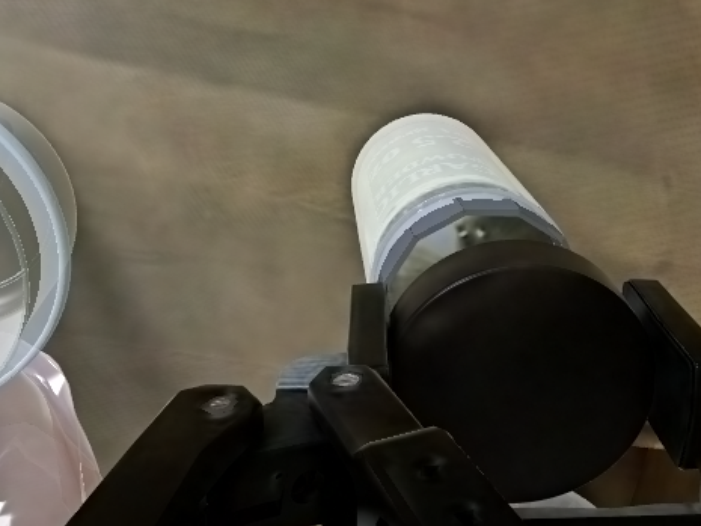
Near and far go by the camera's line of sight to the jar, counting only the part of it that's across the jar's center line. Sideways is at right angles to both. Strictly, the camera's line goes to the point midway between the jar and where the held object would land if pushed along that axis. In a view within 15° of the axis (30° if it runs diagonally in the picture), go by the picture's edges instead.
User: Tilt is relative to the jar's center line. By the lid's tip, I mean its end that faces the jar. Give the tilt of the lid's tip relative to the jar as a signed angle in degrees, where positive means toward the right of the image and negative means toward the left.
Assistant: +4°
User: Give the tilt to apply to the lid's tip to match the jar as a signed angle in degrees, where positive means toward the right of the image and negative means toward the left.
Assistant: -4°
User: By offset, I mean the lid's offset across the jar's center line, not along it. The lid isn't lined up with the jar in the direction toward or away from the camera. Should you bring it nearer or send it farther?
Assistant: Nearer
